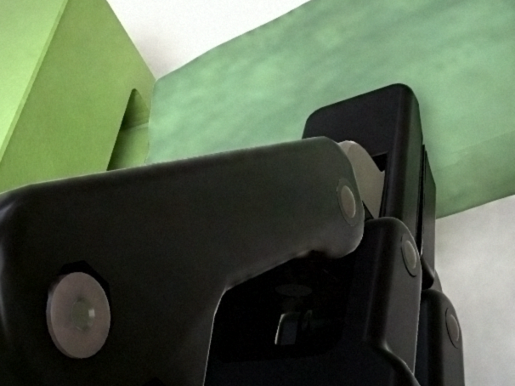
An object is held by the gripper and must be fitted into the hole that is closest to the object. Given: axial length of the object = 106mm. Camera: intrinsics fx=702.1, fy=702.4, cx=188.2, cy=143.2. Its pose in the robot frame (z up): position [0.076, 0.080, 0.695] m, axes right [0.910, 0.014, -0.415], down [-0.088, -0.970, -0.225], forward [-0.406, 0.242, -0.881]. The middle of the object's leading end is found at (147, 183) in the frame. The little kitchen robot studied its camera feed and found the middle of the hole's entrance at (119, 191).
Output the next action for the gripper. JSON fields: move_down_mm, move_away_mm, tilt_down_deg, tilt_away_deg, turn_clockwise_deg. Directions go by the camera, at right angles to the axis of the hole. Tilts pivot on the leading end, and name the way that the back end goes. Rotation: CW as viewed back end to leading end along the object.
{"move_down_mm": 0.3, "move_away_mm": 0.1, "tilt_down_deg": 9, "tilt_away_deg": 1, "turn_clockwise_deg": 0}
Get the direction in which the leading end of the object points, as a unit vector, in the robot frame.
[-0.94, -0.33, -0.07]
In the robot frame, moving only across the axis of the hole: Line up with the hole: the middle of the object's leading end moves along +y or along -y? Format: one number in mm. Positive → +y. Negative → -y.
-0.2
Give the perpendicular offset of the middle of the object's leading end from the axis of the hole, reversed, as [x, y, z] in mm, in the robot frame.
[0.0, -0.2, -0.1]
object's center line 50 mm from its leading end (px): (328, 94)
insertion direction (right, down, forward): [-0.90, 0.27, 0.35]
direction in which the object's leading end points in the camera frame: [-0.83, 0.42, 0.37]
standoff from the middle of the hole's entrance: 8.2 mm
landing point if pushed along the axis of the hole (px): (119, 190)
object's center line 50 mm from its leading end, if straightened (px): (341, 128)
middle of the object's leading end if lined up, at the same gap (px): (147, 183)
